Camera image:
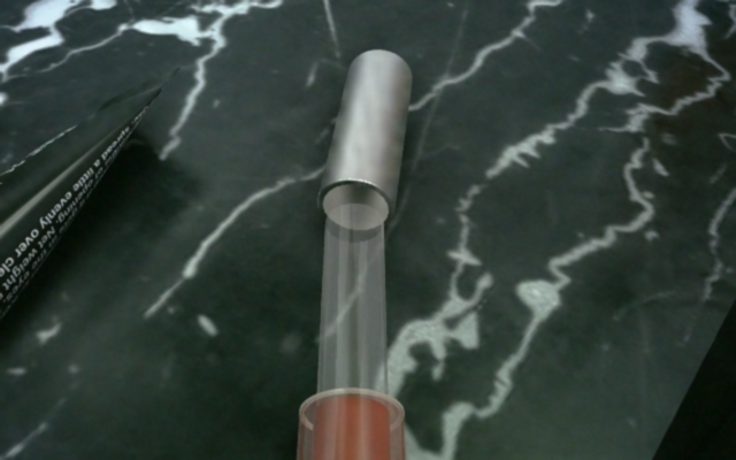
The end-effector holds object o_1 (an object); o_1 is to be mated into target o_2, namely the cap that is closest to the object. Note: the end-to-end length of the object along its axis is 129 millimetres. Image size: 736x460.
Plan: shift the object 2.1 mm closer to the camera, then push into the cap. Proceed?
Not yet. Tilt the object's tail end 7° left, pivoting on its leading end. Then make that move, and slide it straight in.
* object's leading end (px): x=354, y=223
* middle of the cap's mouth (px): x=355, y=208
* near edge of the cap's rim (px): x=360, y=185
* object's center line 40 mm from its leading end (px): x=351, y=434
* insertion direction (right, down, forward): [0.13, -0.75, 0.65]
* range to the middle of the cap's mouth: 12.3 cm
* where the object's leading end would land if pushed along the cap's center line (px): x=356, y=215
